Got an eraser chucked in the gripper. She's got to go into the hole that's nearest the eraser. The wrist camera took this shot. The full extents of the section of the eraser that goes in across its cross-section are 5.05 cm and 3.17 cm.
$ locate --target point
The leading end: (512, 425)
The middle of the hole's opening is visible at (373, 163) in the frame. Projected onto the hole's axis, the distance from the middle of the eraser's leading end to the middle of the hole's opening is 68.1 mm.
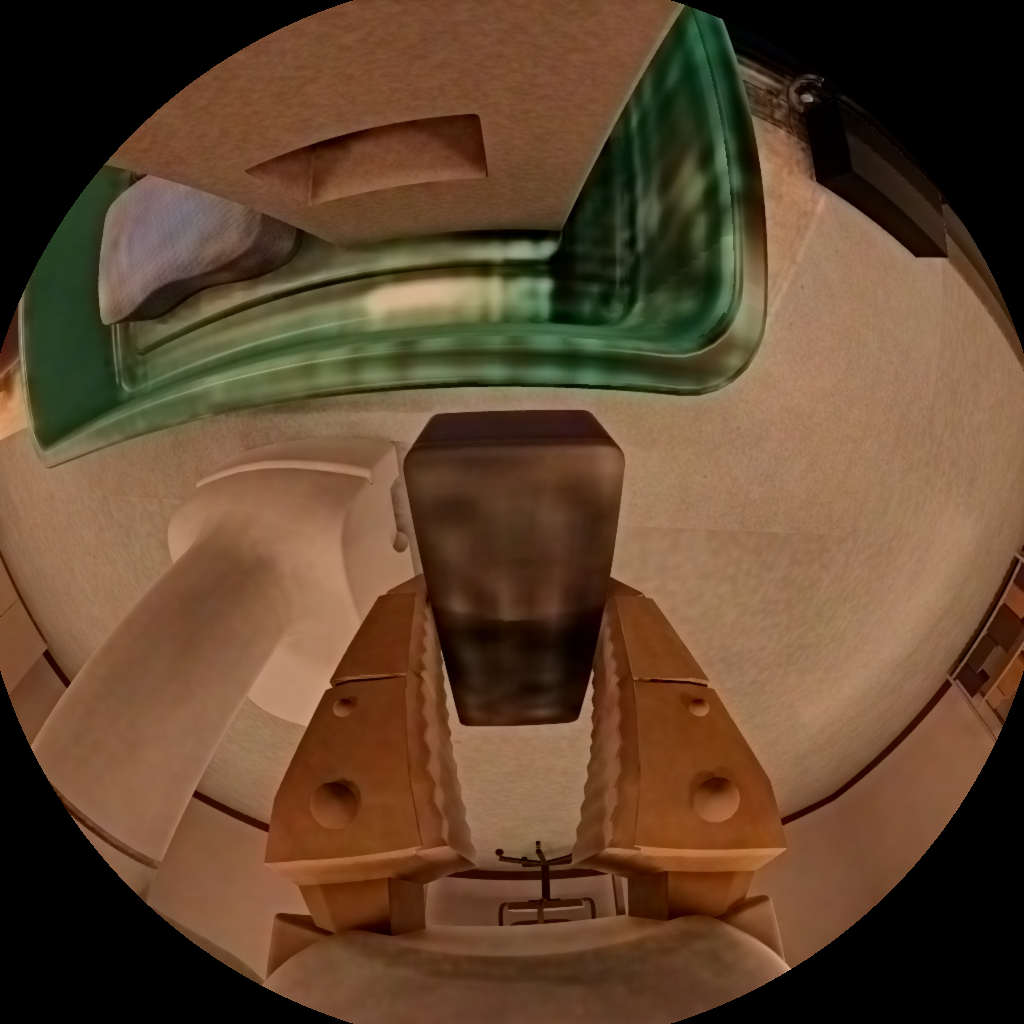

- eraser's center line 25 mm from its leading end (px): (514, 511)
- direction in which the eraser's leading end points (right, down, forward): [-0.02, -0.86, -0.51]
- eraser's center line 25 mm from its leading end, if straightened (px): (512, 515)
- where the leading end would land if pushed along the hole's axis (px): (512, 165)
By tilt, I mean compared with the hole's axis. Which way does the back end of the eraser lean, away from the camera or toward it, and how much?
Away from the camera, 4.4 degrees.
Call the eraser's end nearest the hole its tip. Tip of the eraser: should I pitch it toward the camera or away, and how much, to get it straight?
Away, 4.4°
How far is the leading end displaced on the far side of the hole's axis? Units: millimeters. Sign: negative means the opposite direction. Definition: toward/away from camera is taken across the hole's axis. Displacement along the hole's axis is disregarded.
3.1
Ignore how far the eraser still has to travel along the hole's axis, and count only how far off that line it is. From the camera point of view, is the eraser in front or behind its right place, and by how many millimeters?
Behind, 3.1 mm
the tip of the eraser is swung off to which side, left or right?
left
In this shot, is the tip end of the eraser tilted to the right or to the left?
It's tilted to the left.
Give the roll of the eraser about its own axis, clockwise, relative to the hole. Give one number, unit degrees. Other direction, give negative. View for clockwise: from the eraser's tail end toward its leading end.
0.9
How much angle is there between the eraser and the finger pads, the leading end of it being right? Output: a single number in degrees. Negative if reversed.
-0.2
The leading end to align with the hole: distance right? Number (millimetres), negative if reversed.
-32.6
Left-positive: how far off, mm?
-32.6 mm
